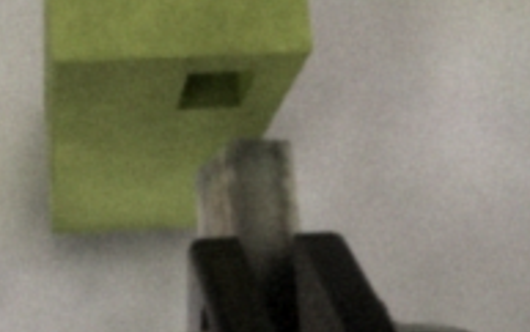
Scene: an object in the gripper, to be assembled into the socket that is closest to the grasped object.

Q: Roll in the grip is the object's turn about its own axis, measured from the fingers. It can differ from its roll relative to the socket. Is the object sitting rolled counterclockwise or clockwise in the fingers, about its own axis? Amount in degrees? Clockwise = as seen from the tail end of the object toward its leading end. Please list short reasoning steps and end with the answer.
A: Across its leading end, its midline runs from (212, 152) to (268, 157)
Square in the fingers, that would run from (210, 156) to (271, 154)
So it's rolled about 17° clockwise
=> clockwise, 17°

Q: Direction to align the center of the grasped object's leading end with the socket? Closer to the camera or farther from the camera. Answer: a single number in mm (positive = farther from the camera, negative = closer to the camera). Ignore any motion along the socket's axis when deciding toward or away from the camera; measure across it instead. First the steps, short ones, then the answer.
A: Leading end at (240, 155), socket at (215, 91)
Gap along the axis ≈ 10.0 mm
Pushed straight in, it lands at (235, 95)
Its miss has a component of 6.8 px farther from the camera
Scale that way ≈ 2.12 px/mm
Offset = 6.8 / 2.12 = 3.2 mm
=> -3.2

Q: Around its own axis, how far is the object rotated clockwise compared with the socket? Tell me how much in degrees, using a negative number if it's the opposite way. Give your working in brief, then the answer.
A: Across its leading end, its midline runs from (212, 152) to (268, 157)
Matched to the socket, that would run from (210, 156) to (271, 154)
So it's rolled about 15° clockwise
=> 15

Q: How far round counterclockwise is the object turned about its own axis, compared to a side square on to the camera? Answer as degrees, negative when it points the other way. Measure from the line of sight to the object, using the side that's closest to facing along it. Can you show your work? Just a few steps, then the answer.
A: Across its leading end, its midline runs from (212, 152) to (268, 157)
Square to the camera, that would run from (210, 158) to (272, 152)
So it's rolled about 26° clockwise
=> -26
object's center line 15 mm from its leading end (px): (249, 245)
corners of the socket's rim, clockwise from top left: (188, 73), (257, 70), (240, 107), (176, 110)
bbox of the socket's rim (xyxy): [176, 70, 257, 110]
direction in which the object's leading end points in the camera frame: [-0.05, -0.93, 0.35]
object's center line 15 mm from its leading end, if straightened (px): (250, 247)
